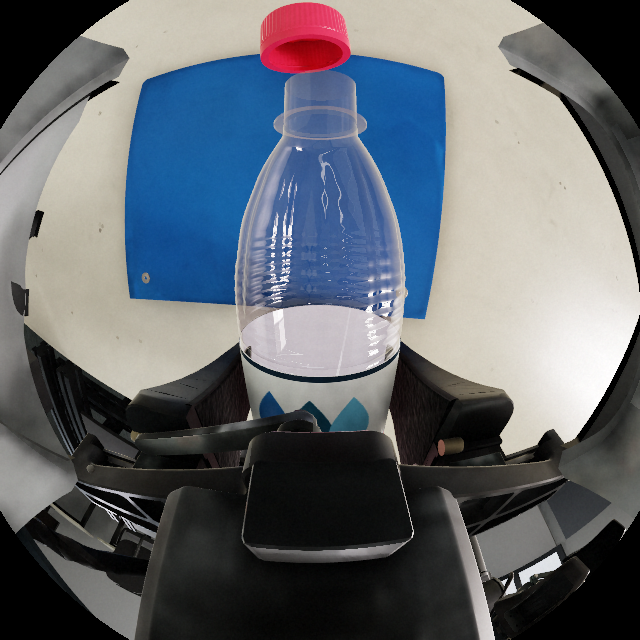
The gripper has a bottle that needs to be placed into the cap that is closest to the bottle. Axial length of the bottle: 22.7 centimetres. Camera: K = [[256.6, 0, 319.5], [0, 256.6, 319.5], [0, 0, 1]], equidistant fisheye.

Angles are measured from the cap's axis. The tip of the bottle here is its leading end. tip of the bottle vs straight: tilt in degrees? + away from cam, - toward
+6°

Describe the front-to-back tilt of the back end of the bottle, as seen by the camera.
Leaning toward the camera

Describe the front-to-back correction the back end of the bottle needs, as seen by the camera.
Leaning away from the camera

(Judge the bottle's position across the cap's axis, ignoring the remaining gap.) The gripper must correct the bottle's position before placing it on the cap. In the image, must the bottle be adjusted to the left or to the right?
To the left

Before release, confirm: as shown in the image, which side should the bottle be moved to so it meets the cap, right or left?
Left

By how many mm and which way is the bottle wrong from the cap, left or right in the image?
4.2 mm right

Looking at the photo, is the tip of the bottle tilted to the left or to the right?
To the right.

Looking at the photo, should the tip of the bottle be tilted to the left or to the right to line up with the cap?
To the left.

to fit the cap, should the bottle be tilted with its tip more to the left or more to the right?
left

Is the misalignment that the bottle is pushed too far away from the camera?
Yes

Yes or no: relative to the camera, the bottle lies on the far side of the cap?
Yes

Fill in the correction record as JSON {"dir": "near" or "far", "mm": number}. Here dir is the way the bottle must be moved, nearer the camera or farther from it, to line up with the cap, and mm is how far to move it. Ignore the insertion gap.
{"dir": "near", "mm": 3.5}
